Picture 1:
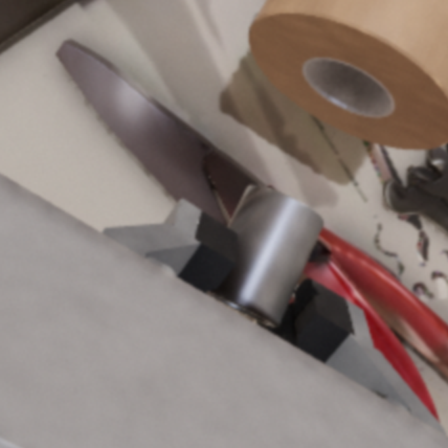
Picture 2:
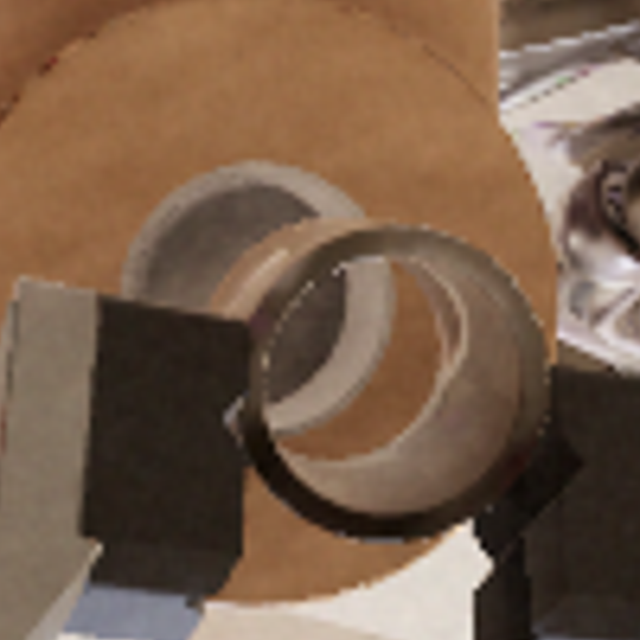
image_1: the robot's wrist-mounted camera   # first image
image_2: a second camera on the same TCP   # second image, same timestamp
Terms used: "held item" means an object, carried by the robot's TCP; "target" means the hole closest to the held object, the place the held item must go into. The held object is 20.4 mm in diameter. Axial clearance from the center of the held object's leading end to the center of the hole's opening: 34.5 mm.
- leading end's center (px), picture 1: (285, 204)
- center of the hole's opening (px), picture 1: (347, 88)
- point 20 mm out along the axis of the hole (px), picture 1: (311, 155)
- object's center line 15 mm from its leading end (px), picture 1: (258, 262)
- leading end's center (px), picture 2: (333, 352)
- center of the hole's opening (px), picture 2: (258, 302)
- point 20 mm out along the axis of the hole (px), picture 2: (298, 314)
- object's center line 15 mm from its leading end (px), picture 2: (365, 370)
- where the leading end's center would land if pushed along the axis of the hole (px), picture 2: (258, 324)
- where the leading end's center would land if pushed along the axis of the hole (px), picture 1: (349, 86)
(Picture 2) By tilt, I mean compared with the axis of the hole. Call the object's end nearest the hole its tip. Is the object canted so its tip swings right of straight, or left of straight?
Right
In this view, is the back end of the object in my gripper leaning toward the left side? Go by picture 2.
Yes
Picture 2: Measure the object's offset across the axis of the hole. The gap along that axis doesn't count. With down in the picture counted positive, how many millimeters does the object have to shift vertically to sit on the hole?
-2 mm
